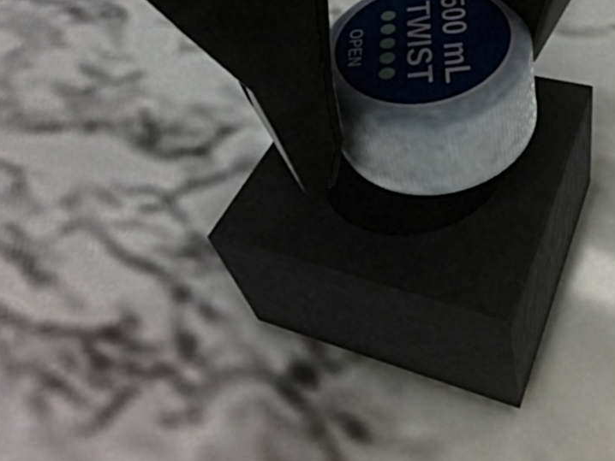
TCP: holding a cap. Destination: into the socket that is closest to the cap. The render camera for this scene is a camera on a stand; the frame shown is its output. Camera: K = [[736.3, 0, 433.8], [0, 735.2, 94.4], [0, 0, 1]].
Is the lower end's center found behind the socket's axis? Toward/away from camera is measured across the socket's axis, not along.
no
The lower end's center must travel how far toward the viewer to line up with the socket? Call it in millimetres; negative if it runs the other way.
-3
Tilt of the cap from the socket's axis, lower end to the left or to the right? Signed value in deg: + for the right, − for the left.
-0.3
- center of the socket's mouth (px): (412, 154)
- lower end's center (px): (435, 114)
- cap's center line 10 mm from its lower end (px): (427, 67)
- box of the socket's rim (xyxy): [318, 87, 508, 235]
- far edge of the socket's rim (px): (399, 89)
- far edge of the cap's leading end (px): (420, 50)
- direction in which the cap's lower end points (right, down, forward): [0.12, 0.69, 0.71]
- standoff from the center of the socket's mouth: 11 mm
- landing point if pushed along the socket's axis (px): (444, 161)
